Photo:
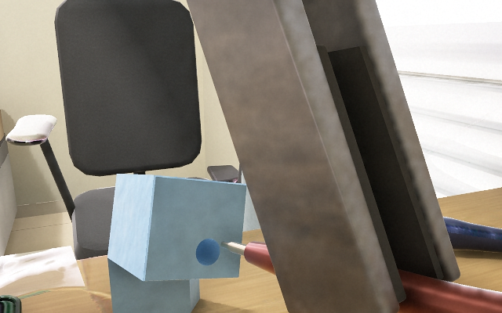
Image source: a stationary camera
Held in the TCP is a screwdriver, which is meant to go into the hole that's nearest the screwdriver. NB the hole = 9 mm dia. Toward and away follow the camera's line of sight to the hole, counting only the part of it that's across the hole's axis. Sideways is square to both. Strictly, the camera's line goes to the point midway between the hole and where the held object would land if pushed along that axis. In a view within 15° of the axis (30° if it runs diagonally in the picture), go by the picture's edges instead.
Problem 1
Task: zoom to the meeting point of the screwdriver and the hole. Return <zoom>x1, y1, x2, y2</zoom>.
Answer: <zoom>190, 190, 300, 300</zoom>
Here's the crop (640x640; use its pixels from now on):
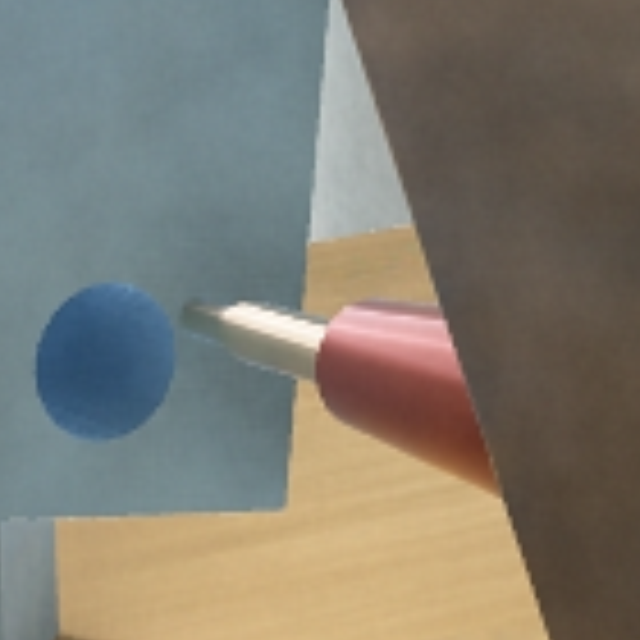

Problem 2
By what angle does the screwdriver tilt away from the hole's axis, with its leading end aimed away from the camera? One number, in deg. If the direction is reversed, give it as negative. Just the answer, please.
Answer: -1.1

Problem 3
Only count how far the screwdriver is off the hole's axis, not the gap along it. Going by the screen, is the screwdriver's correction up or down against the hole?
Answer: The correction is down on the screen.

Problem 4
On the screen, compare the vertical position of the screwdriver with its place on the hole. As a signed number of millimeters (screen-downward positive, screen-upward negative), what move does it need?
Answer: +4 mm

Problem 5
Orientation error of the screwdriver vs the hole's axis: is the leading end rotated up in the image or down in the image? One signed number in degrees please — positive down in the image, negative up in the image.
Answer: 1.0

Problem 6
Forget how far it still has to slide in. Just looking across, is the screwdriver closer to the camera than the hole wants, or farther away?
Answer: farther away
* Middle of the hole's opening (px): (106, 361)
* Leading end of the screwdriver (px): (178, 312)
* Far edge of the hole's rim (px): (171, 382)
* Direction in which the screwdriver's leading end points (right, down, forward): [-0.56, 0.03, 0.83]
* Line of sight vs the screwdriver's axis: 31.1 degrees
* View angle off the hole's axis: 28.8 degrees
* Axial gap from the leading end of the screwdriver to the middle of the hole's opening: 2 mm
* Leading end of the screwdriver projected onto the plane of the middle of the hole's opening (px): (165, 308)
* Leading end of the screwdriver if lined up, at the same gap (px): (119, 366)
